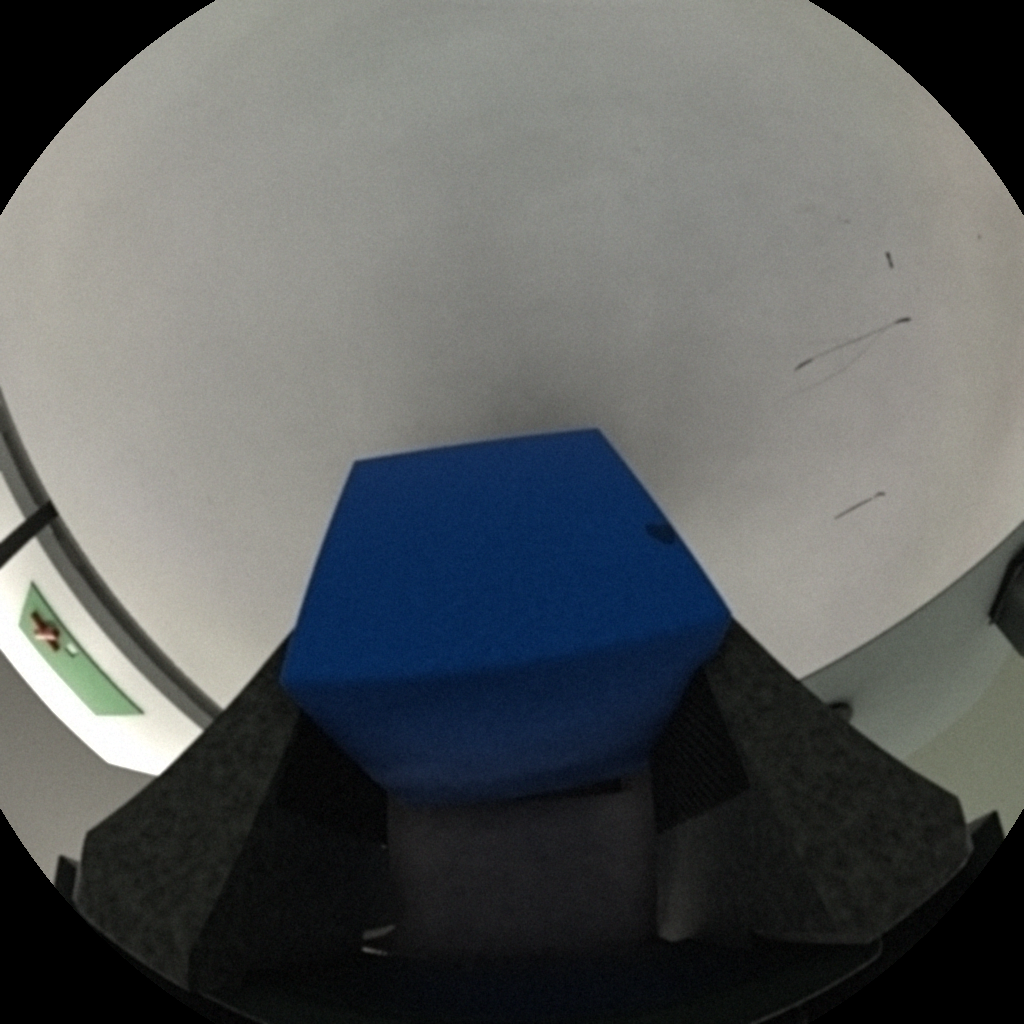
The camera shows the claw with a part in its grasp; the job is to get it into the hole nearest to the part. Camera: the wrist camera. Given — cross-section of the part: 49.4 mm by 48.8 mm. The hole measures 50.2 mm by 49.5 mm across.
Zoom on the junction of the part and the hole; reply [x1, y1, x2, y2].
[230, 414, 840, 1024]
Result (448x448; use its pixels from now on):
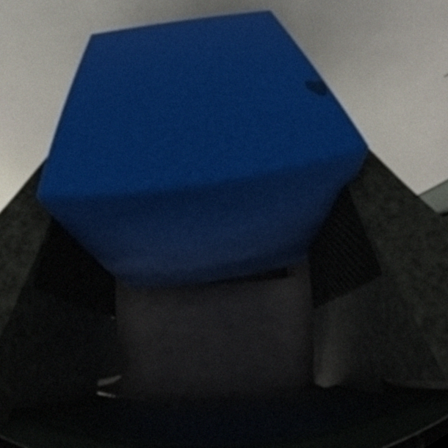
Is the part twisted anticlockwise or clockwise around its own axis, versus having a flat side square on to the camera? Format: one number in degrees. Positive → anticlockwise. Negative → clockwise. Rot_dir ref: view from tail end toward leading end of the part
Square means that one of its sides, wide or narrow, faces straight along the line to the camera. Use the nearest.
0
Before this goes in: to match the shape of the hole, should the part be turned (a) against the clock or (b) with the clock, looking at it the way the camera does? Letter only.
b
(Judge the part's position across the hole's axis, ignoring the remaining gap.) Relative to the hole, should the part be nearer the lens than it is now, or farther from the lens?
Farther
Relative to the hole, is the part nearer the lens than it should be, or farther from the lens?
Nearer
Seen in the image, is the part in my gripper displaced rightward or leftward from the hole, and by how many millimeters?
Leftward, 2 mm
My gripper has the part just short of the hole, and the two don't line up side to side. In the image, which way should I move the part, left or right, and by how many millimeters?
Right, 2 mm
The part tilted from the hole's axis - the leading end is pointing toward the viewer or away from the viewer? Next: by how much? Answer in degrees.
6° away
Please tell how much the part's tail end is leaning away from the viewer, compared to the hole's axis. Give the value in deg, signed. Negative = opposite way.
-6
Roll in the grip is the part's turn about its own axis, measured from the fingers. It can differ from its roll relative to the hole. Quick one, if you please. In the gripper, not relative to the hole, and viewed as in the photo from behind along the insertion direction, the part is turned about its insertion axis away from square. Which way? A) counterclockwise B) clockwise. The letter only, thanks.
A
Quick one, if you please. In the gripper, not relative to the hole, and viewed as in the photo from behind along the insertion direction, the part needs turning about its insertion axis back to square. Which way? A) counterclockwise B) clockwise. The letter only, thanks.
B
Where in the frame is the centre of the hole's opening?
[216, 218]
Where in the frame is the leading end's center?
[207, 205]
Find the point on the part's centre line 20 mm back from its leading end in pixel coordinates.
[201, 167]
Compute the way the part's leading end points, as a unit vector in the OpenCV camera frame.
[0.07, 0.81, 0.58]
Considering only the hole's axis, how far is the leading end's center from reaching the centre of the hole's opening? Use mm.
16 mm
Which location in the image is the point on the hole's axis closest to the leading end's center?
[213, 191]
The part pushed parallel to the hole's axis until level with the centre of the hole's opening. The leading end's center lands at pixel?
[211, 231]
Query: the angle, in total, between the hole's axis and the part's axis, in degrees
6
